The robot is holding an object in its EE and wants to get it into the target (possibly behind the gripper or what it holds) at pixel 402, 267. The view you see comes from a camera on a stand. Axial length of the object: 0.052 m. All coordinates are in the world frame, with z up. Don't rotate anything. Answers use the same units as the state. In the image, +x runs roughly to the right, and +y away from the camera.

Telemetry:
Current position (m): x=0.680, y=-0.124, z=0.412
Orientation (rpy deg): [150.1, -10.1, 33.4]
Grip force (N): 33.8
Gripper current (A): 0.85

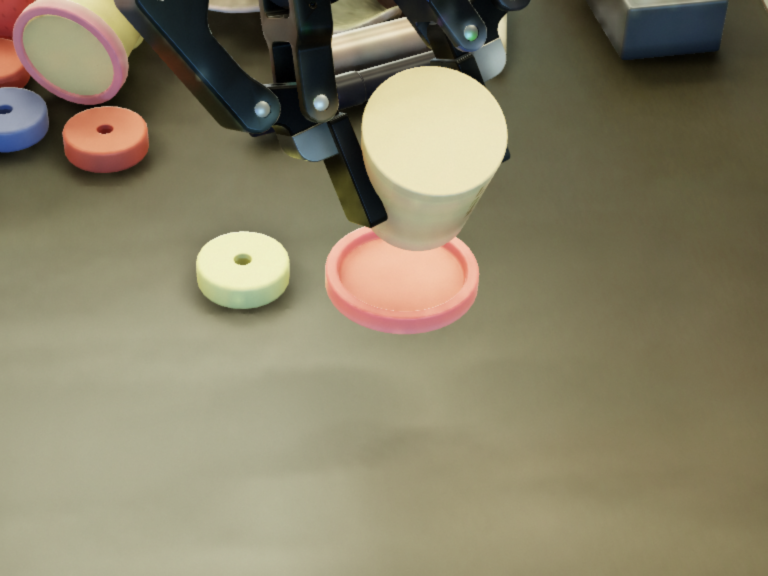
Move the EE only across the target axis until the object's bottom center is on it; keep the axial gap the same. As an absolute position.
x=0.677, y=-0.126, z=0.412
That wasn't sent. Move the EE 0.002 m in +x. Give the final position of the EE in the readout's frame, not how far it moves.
x=0.682, y=-0.124, z=0.412
